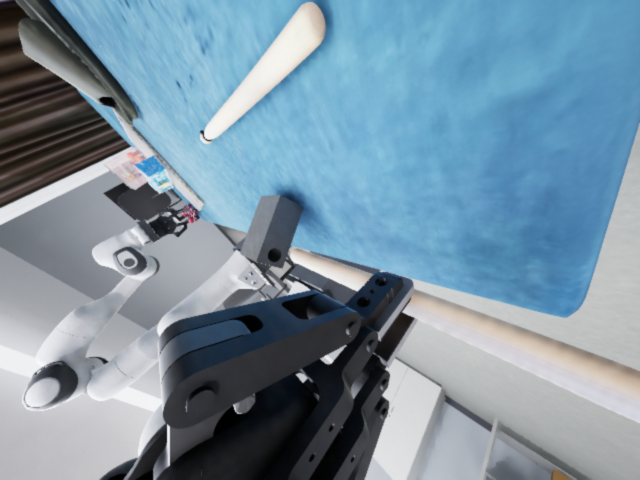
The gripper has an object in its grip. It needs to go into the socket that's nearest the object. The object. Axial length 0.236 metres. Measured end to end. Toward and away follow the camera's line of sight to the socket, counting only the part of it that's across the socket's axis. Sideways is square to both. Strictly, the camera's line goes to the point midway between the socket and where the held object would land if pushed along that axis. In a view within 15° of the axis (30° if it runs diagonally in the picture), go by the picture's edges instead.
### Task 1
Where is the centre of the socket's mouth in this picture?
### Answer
(274, 255)

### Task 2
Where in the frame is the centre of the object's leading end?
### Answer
(294, 254)

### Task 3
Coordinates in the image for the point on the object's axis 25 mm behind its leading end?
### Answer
(308, 260)

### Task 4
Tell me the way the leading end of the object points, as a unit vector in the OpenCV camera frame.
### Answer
[-0.63, -0.16, 0.76]

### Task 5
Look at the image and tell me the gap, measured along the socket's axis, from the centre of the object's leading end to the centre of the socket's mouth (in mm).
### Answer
20

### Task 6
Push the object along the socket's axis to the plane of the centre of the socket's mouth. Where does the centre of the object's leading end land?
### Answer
(285, 251)

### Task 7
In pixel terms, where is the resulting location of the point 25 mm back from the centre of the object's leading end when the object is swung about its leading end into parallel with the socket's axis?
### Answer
(309, 259)

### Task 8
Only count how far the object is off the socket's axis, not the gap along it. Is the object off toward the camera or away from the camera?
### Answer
away from the camera

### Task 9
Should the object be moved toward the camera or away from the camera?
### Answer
toward the camera

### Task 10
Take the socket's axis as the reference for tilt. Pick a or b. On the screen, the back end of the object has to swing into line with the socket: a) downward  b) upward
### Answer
b

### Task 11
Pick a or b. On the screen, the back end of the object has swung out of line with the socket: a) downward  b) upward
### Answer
a

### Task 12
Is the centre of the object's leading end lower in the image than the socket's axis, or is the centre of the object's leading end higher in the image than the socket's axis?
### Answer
higher

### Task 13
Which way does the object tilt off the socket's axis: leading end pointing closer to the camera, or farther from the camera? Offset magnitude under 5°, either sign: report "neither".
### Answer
neither
